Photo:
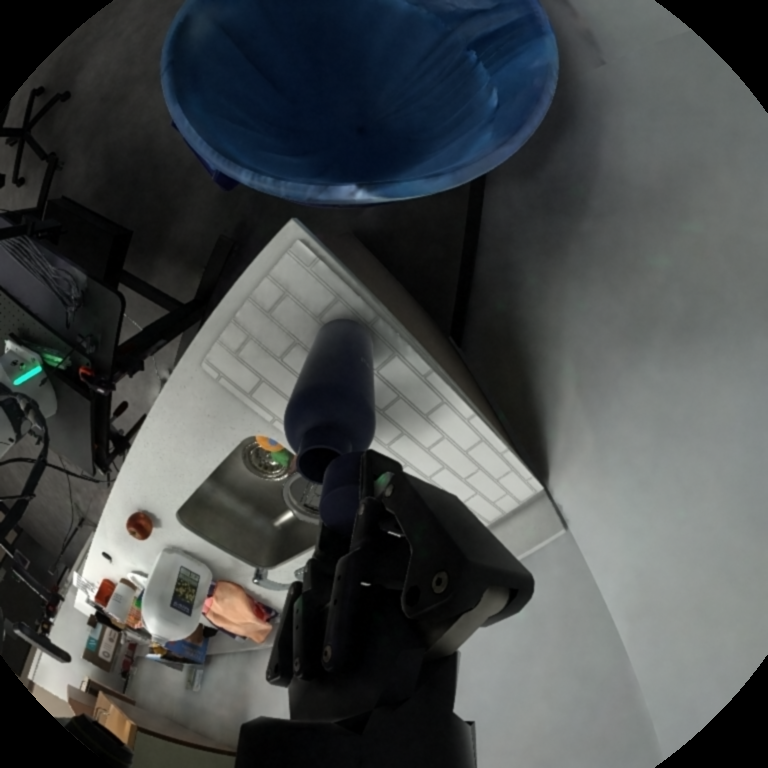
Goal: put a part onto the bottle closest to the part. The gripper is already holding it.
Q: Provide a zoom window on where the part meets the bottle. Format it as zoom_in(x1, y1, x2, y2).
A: zoom_in(260, 360, 480, 580)
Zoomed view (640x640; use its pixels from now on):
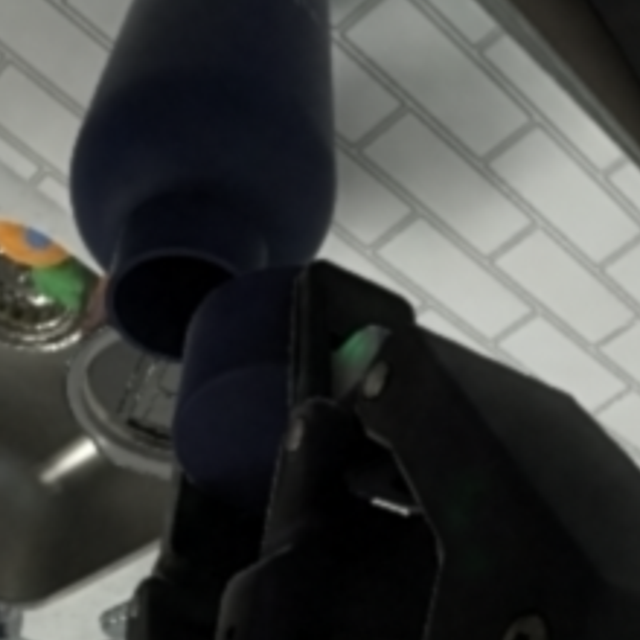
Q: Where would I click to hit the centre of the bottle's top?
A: (183, 309)
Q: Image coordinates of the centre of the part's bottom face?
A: (294, 348)
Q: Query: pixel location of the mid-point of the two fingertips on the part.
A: (288, 361)
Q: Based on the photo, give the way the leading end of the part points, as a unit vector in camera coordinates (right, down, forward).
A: [-0.03, -0.42, 0.91]
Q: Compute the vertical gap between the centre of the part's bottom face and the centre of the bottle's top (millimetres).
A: 25.6 mm
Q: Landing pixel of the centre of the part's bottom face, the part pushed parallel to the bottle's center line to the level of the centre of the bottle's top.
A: (295, 264)
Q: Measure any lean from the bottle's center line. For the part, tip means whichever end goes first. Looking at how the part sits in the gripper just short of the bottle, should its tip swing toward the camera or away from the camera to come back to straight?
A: Its tip should swing 4° toward the camera.
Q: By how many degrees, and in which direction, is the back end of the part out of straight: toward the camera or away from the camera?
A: 4°, toward the camera
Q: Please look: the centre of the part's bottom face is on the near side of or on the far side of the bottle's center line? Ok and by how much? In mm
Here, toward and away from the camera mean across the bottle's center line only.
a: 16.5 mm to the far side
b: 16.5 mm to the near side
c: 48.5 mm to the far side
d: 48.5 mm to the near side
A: b
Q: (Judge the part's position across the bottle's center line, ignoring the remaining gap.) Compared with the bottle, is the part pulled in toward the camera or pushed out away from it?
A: Pulled in
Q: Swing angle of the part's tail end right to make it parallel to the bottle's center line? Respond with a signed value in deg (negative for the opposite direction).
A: 1
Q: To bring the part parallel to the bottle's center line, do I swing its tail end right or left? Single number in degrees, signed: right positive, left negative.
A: 1
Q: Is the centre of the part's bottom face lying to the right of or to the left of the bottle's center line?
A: right
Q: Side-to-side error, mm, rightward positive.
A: 24.0 mm
